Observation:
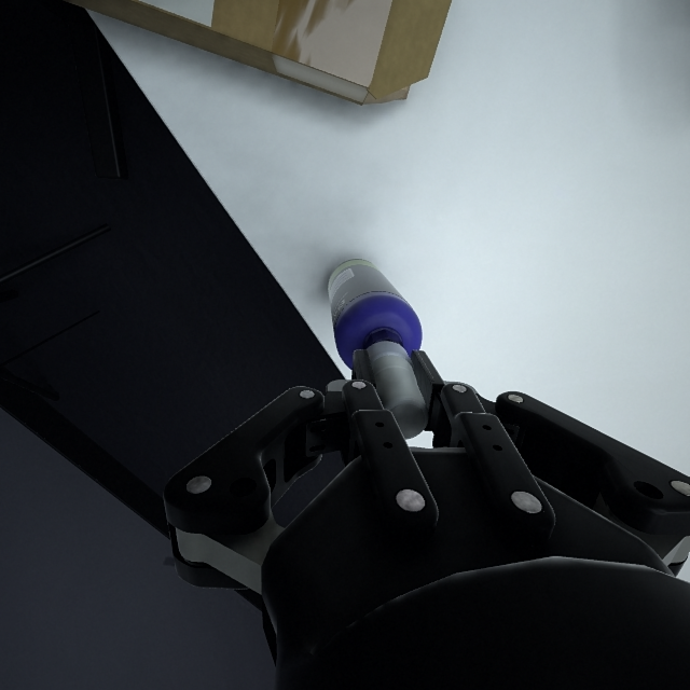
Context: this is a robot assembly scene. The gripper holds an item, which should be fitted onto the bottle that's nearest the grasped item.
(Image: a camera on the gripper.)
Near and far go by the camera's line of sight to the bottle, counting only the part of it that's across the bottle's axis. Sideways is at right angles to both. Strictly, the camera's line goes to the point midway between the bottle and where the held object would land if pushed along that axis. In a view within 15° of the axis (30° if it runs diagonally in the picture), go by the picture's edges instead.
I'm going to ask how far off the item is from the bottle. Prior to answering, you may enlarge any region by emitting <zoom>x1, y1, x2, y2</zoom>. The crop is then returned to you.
<zoom>290, 300, 420, 430</zoom>
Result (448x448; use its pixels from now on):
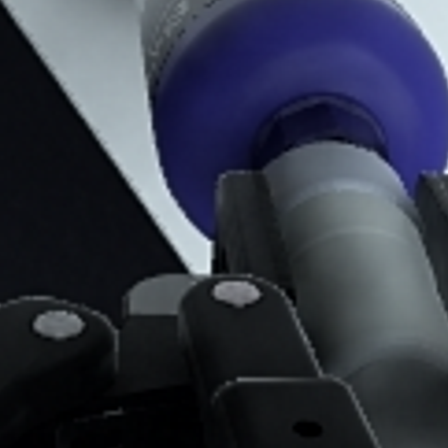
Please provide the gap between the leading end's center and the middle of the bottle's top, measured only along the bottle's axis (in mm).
1 mm
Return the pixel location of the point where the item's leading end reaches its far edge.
(353, 288)
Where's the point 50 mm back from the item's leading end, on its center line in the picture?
(392, 409)
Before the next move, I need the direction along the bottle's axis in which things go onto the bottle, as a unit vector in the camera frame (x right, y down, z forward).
[-0.07, -0.38, 0.92]
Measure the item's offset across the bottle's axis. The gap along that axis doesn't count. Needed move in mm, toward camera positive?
4 mm
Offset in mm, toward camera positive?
-4 mm
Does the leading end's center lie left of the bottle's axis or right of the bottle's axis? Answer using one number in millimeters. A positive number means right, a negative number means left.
-3
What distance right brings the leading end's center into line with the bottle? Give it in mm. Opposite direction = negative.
3
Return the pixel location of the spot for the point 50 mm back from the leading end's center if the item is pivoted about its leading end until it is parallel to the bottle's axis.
(404, 415)
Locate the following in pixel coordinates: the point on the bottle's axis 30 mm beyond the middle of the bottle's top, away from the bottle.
(375, 287)
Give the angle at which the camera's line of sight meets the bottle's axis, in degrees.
26°
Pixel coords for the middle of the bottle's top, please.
(331, 189)
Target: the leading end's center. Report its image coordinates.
(323, 220)
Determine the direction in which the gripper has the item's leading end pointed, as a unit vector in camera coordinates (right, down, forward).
[-0.05, -0.37, 0.93]
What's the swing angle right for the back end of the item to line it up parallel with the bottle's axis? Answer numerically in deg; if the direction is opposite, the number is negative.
1
